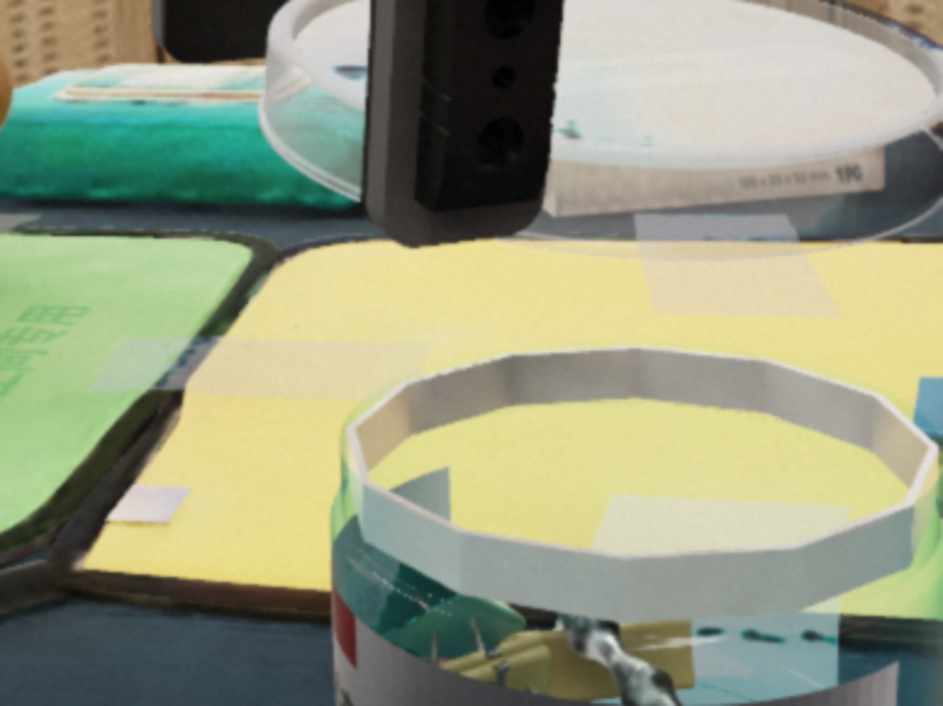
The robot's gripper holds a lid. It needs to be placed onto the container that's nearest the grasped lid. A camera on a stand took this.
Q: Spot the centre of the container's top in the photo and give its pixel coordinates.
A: (629, 436)

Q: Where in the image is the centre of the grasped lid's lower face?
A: (596, 127)

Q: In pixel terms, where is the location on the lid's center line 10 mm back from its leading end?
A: (604, 64)

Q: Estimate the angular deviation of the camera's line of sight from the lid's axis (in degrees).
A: 71.6 degrees

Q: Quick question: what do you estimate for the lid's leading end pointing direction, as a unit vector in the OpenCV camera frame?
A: [-0.02, 0.91, 0.41]

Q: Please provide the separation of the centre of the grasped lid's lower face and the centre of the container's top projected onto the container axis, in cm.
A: 5.55 cm

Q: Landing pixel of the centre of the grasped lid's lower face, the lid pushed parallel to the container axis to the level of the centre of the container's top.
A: (595, 465)

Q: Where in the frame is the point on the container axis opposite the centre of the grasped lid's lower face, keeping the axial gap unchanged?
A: (632, 109)

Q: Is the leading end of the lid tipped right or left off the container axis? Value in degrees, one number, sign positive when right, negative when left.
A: -6.3

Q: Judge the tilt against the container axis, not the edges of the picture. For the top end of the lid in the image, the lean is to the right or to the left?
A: right

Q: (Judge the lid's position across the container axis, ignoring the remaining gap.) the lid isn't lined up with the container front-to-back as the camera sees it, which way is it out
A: forward, toward the camera

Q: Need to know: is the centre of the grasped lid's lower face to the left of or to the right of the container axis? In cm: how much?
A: left, 0.53 cm

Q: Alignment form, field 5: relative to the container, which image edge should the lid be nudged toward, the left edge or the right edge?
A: Right edge

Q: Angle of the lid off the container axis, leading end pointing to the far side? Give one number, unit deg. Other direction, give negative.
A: 6.3

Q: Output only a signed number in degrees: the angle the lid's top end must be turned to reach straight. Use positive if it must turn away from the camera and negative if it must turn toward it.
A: 6.3
